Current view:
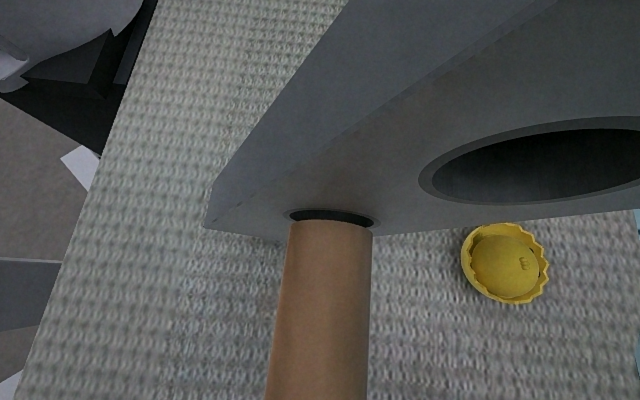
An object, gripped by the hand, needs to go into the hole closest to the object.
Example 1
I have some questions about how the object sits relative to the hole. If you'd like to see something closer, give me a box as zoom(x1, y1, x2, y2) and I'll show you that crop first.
zoom(240, 120, 520, 400)
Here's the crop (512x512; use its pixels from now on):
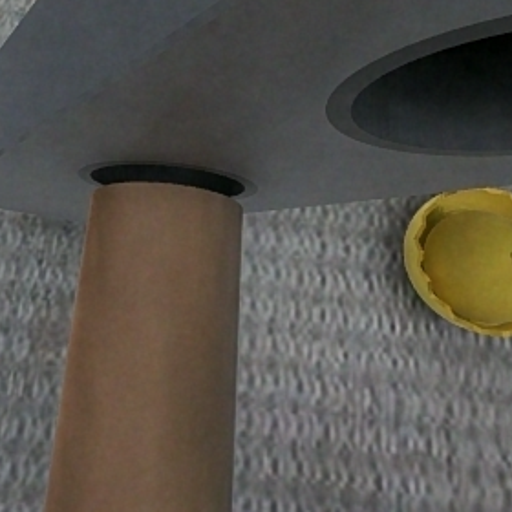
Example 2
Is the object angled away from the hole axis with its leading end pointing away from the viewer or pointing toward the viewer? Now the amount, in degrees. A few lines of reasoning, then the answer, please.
Leading end at [166, 203]
30 mm back along its center line: [149, 382]
If it were straight, that would be at [150, 381]
The difference has a component of 2.3 px toward the viewer
At about 1.13 px/mm, that's 2.3 / 1.13 = 2.0 mm
Its rear end leans asin(2.0 / 30) = 4° that way, so its leading end points away from the viewer
Answer: 4° away
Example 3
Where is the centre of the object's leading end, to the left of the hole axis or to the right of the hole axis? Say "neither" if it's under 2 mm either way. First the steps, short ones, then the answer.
Leading end at [166, 203], hole at [166, 184]
Gap along the axis ≈ 3.6 mm
Pushed straight in, it lands at [168, 184]
Its miss has a component of 1.2 px to the right
Scale that way ≈ 5.37 px/mm
Offset = 1.2 / 5.37 = 0.2 mm
Answer: neither
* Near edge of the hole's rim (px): [168, 165]
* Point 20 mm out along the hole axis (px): [156, 295]
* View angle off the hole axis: 78°
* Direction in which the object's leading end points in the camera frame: [0.10, -0.93, 0.34]
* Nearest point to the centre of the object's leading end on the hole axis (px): [165, 203]
